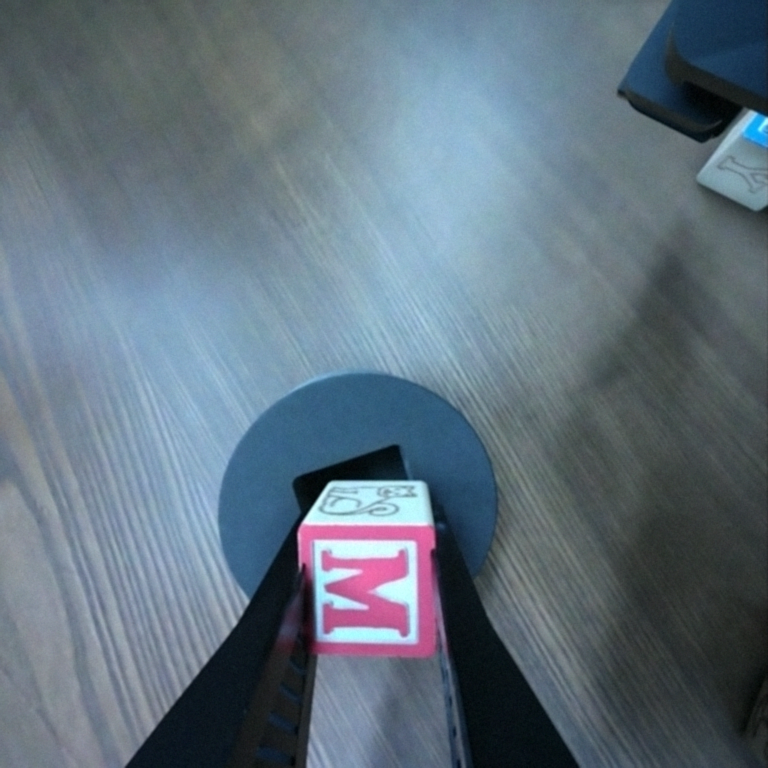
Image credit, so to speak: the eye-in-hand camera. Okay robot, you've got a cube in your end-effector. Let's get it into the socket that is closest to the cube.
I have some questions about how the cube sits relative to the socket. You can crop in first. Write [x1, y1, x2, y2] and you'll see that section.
[290, 390, 550, 650]
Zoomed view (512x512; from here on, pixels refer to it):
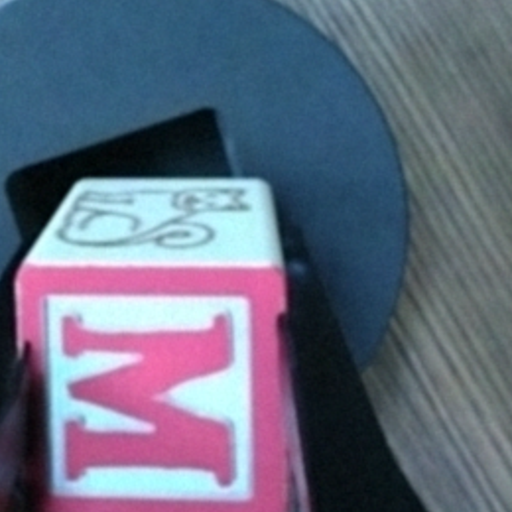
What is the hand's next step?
Swing the cube's back end 10 deg right and 3 deg away from the camera, pivoting on its leading end. Twist it 16 deg counterclockwise, as seen from its back end. Shift the cube 3.4 mm left and 3.7 mm towards the camera. Then guide it straight in.
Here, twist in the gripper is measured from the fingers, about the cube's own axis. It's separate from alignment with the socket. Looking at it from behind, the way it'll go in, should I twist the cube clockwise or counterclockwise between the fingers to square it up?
counterclockwise
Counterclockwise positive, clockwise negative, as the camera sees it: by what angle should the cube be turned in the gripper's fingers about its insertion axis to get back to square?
2°
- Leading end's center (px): [173, 276]
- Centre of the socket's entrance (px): [145, 243]
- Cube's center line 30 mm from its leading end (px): [152, 393]
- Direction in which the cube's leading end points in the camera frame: [0.06, -0.05, 1.00]
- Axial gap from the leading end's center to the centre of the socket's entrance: 5.0 mm
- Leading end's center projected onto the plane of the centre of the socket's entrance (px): [170, 261]
